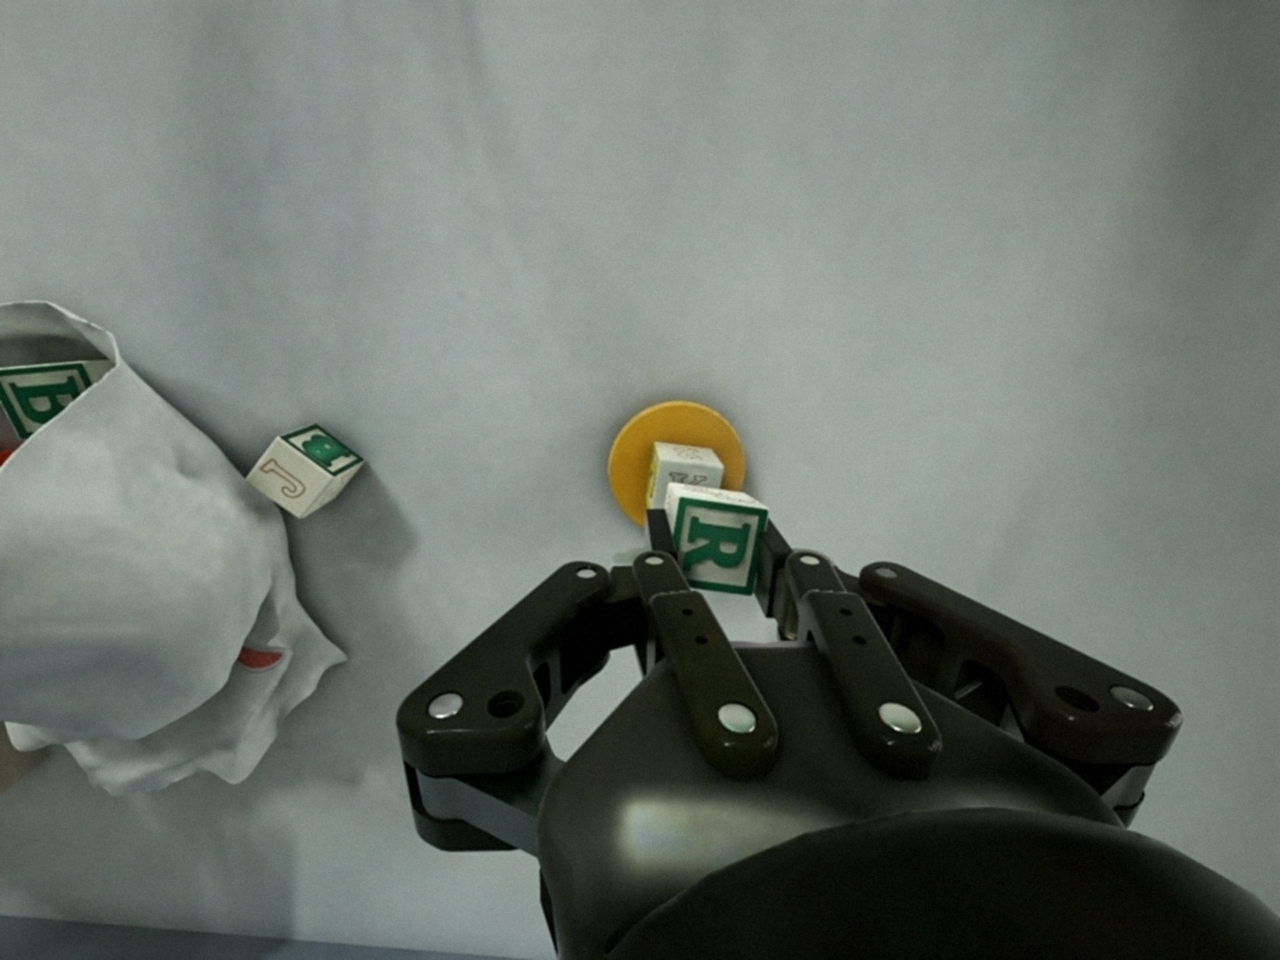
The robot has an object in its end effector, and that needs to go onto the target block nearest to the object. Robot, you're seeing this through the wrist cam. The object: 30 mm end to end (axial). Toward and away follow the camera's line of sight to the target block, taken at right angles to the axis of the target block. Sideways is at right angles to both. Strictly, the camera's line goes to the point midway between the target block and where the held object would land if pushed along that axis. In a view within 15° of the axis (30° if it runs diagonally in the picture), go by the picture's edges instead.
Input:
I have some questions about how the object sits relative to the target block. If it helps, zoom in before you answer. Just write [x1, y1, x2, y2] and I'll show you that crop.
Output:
[630, 430, 810, 610]
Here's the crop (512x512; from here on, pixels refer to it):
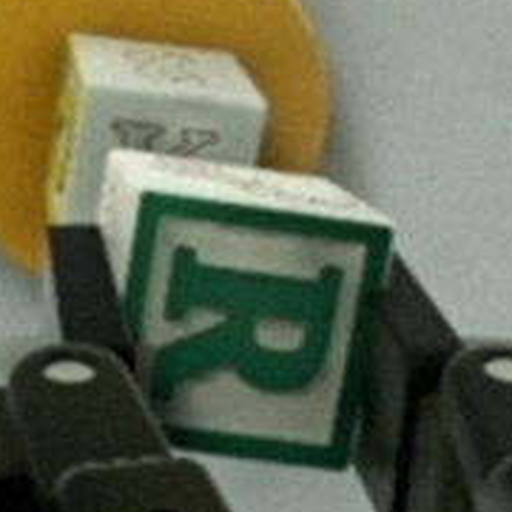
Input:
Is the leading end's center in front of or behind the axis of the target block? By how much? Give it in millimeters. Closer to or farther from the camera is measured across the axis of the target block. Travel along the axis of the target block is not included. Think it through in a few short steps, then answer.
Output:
Leading end at [200, 271], target block at [160, 180]
Gap along the axis ≈ 35.5 mm
Pushed straight on, it lands at [162, 179]
Its miss has a component of 0.5 px toward the viewer
Scale that way ≈ 5.77 px/mm
Offset = 0.5 / 5.77 = 0.1 mm
Answer: In front, 0.1 mm
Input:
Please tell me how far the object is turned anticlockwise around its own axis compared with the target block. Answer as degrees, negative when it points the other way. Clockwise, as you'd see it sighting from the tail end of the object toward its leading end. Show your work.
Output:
Across its leading end, its midline runs from [181, 378] to [219, 162]
Matched to the target block, that would run from [183, 379] to [217, 162]
So it's rolled about 1° clockwise
Answer: -1
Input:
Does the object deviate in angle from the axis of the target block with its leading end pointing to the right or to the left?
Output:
Left
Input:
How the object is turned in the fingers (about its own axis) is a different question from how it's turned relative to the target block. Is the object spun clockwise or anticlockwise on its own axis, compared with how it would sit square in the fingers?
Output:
Clockwise
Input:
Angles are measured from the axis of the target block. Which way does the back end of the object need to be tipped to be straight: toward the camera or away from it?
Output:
The back end needs to be tipped away from the camera.
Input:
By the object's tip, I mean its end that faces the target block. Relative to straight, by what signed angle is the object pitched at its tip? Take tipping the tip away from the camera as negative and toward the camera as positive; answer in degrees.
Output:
-11°
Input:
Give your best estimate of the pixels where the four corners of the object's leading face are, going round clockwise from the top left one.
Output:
[108, 146], [329, 179], [289, 393], [72, 363]
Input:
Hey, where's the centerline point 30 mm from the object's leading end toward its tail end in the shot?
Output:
[245, 332]
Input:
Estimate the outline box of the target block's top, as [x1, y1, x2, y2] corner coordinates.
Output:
[52, 79, 271, 276]
